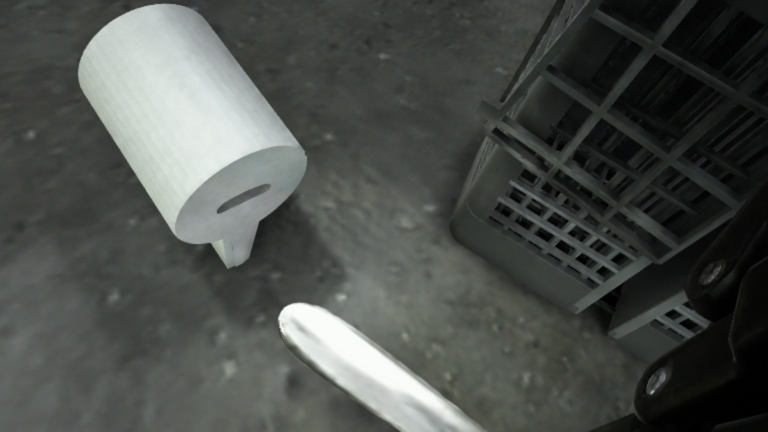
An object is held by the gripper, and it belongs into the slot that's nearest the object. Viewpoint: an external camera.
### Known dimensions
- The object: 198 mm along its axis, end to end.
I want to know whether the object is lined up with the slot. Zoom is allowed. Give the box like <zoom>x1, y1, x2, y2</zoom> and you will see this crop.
<zoom>10, 2, 440, 432</zoom>
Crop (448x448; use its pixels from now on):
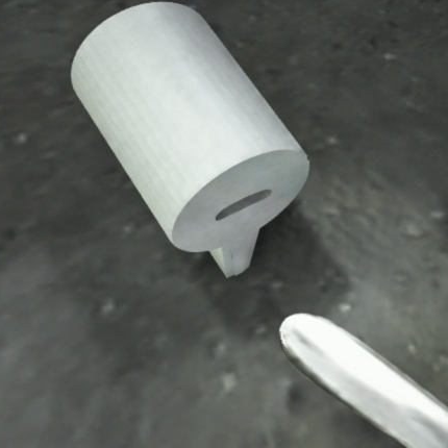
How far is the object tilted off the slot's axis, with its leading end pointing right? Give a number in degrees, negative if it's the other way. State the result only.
-19
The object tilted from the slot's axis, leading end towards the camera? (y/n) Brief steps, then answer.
If it were straight, the object would be seen about 76° from end-on
It's seen about 82° from end-on
Its tail end leans 82 - 76 = 6° away from the camera, so its leading end points towards the camera
Final answer: yes
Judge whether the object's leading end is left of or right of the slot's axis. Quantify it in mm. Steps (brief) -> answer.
Leading end at (283, 322), slot at (244, 203)
Gap along the axis ≈ 28.7 mm
Pushed straight in, it lands at (210, 213)
Its miss has a component of 33.8 px left
Scale that way ≈ 4.71 px/mm
Offset = 33.8 / 4.71 = 7.2 mm
Final answer: left, 7.2 mm
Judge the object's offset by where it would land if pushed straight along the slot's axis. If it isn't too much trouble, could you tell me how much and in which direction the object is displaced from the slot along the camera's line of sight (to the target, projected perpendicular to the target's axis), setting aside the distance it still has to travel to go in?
4.9 mm toward the camera
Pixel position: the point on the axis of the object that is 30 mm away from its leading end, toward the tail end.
(406, 412)
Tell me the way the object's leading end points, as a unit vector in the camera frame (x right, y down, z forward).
[-0.82, -0.57, 0.09]
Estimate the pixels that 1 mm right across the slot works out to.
4.6
